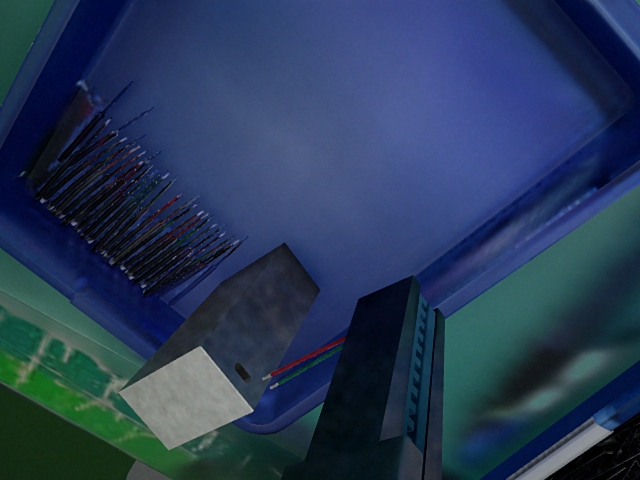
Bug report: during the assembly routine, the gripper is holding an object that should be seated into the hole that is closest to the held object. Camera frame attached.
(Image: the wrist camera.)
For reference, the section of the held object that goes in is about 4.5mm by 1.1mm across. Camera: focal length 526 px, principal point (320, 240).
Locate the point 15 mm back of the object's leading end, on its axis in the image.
(306, 362)
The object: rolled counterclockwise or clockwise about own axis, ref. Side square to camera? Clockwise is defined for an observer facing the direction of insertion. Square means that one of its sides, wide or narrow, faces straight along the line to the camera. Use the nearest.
Counterclockwise
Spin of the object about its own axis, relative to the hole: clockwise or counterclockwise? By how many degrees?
4° counterclockwise
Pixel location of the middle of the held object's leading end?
(266, 383)
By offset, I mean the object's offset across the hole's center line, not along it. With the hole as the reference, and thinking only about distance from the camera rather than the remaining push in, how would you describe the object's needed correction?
Further from the camera
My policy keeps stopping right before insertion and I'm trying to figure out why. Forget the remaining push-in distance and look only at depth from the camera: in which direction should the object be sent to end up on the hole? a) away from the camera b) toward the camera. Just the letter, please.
a
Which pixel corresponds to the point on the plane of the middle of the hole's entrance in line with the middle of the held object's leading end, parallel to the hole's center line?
(247, 393)
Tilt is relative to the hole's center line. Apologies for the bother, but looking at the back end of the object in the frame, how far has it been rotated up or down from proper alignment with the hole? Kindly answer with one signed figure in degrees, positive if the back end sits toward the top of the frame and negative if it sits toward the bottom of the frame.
+2°
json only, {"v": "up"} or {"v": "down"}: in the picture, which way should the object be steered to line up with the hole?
{"v": "up"}
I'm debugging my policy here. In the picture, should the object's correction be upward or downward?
Upward
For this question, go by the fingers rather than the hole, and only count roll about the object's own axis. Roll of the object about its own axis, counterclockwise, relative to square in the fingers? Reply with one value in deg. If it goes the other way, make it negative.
-5
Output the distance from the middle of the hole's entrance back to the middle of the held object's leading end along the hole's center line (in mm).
8.0
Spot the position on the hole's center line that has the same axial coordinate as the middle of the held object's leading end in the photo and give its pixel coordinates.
(261, 363)
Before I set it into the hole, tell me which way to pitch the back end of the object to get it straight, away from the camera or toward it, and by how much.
Toward the camera by 3°
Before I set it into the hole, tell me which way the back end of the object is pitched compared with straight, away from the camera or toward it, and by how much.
Away from the camera by 3°
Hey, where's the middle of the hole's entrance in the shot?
(242, 373)
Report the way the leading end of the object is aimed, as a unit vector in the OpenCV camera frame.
[-0.78, 0.50, 0.37]
